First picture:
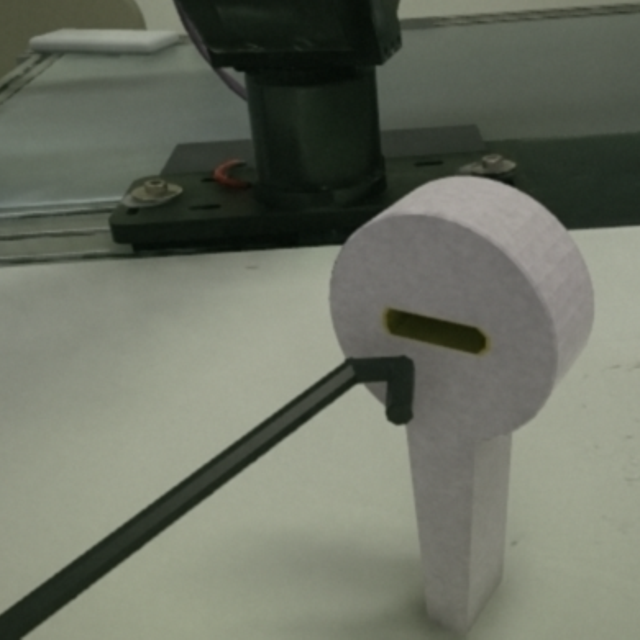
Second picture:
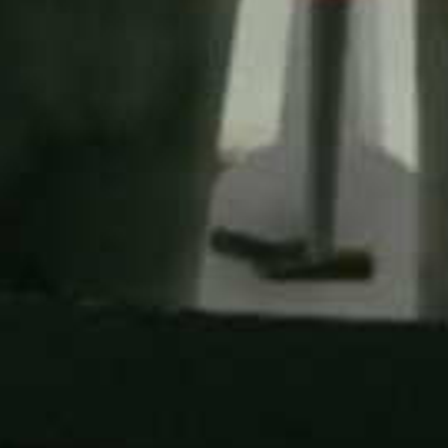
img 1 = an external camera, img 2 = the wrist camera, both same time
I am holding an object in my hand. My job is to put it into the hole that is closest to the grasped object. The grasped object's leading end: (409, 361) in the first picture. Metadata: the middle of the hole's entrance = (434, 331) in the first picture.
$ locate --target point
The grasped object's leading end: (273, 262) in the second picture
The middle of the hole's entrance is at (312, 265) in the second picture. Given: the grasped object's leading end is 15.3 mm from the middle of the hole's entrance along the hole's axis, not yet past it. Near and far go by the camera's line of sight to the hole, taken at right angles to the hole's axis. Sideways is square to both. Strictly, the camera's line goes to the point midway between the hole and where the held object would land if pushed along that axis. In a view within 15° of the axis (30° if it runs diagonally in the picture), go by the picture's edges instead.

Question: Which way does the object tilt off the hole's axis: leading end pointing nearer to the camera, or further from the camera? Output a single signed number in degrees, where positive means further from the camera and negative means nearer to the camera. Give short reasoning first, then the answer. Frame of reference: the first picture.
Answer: If it were straight, the object would be seen about 42° from end-on
It's seen about 58° from end-on
Its rear end leans 58 - 42 = 16° further from the camera, so its leading end points nearer to the camera
=> -16
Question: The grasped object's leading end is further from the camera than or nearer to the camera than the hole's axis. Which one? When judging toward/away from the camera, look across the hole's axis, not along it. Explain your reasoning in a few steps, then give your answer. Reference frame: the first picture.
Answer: The first picture: leading end at (409, 361), hole at (434, 331)
The second picture: leading end at (273, 262), hole at (312, 265)
Let g be the gap along the axis, d the offset away from the first picture's camera, and s the offset downward in the first picture
s ≈ 0.8 mm
In the first picture it looks 7.2 mm out along the axis: 0.64 g + 0.77 d = 7.2
In the second picture it looks 3.3 mm across the axis (down is positive): -0.99 d - 0.12 s = 3.3
Solving: g = 15.4 mm, d = -3.4 mm
=> nearer
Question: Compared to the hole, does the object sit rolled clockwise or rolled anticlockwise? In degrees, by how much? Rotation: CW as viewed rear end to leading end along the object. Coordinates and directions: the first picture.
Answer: anticlockwise, 5°
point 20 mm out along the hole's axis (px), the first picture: (384, 380)
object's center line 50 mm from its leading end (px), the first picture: (192, 530)
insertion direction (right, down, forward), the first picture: [0.52, -0.38, 0.77]
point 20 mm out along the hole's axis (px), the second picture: (283, 245)
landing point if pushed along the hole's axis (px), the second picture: (296, 276)
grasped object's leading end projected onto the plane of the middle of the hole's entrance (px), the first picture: (447, 325)
